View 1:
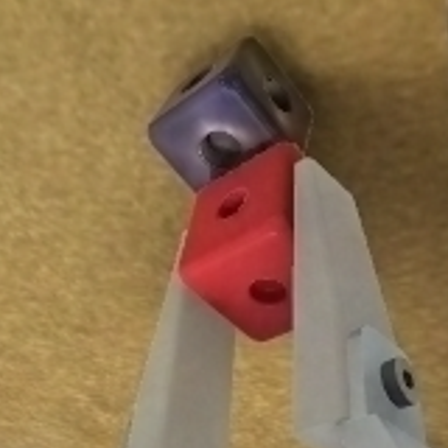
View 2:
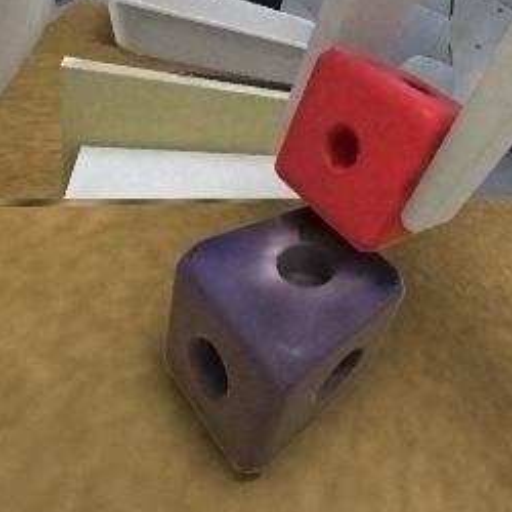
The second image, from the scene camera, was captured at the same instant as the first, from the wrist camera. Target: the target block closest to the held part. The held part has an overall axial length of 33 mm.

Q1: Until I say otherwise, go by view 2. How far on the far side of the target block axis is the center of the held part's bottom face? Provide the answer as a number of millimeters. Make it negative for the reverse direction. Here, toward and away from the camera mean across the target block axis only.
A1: 19.4

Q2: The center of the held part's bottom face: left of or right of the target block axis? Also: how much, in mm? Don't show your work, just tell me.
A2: 6.4 mm right

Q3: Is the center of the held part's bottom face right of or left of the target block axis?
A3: right

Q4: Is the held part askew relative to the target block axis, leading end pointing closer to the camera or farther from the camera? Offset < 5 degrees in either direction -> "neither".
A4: closer

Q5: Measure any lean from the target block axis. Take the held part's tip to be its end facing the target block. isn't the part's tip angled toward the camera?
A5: yes

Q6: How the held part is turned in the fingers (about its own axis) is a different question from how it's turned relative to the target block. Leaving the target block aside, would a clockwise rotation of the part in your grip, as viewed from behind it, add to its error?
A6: Yes

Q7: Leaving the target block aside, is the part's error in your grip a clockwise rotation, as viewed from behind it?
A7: Yes

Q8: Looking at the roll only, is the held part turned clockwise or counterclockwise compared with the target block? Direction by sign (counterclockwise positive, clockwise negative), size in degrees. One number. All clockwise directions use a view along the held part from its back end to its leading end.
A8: -1

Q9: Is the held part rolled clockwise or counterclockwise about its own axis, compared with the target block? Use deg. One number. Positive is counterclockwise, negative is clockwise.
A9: -1

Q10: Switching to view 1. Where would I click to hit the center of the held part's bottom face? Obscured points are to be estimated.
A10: [277, 201]

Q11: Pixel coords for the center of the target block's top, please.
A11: [220, 151]

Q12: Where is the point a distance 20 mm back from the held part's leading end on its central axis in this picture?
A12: [271, 252]

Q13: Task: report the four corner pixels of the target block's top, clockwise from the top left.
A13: [140, 136], [226, 74], [302, 167], [214, 217]

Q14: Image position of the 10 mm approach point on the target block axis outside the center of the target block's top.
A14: [211, 170]

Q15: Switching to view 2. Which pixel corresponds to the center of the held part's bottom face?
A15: [360, 202]

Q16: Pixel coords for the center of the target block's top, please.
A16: [308, 262]

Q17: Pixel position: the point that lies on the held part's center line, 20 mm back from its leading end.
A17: [393, 135]

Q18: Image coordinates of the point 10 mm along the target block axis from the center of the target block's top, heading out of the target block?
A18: [321, 226]

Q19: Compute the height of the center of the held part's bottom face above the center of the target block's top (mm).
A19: 4.7

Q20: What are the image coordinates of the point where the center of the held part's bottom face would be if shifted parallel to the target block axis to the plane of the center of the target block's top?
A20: [355, 216]

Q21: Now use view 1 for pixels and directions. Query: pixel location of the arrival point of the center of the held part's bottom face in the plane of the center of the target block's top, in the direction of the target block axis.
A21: [279, 191]
